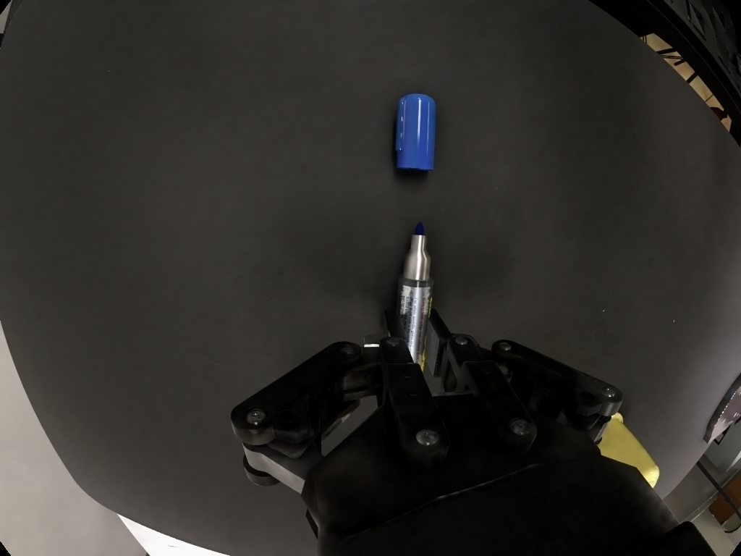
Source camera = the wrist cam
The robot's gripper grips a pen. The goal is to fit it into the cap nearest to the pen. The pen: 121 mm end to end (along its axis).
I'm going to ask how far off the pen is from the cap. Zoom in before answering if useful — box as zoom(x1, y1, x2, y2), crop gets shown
zoom(360, 120, 510, 270)
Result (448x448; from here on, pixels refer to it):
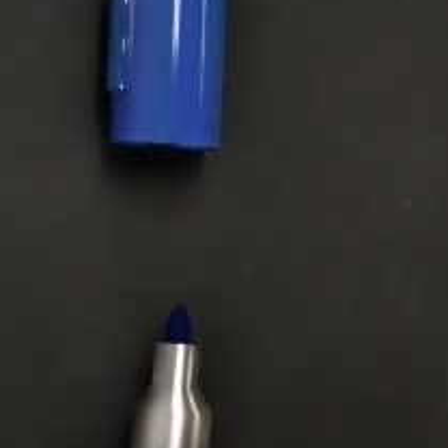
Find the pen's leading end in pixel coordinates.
[180, 304]
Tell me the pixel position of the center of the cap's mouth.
[164, 146]
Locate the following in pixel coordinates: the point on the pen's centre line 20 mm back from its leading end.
[171, 424]
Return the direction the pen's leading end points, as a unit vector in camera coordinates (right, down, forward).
[0.05, -0.97, -0.23]
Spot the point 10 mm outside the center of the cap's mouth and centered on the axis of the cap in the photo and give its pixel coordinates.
[160, 207]
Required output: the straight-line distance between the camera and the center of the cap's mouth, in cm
15.4 cm
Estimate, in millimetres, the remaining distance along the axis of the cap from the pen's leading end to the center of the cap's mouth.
25.5 mm
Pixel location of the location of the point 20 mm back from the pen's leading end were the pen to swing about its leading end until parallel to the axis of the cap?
[171, 422]
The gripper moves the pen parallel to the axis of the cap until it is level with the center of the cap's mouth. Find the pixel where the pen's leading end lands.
[190, 148]
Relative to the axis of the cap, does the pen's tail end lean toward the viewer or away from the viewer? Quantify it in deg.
toward, 6°
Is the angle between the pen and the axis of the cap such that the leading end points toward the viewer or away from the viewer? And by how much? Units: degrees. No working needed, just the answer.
away, 6°
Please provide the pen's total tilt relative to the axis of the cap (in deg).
6°
